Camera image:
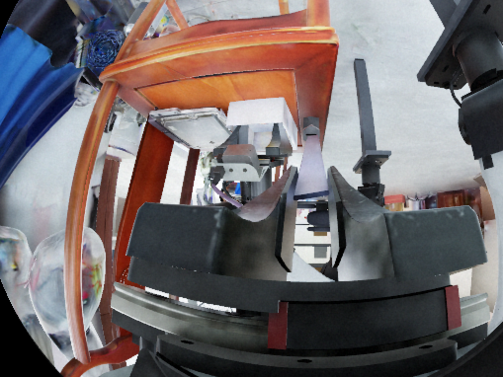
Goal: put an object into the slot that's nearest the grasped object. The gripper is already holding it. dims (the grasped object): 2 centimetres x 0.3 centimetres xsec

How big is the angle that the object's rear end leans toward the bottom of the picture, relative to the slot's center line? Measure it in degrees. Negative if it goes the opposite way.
-1
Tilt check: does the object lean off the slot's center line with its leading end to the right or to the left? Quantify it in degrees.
1 degree right
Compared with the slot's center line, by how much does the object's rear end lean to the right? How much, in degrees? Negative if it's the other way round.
-1
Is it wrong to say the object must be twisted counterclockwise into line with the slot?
Yes
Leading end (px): [312, 136]
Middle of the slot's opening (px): [311, 135]
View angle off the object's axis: 6 degrees
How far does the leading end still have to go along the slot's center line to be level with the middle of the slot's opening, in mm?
Hard to tell from nearly end-on: roughly 0 to 13 mm. A side view would help.
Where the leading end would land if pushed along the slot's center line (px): [312, 136]
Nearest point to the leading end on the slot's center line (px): [311, 135]
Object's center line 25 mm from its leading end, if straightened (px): [313, 138]
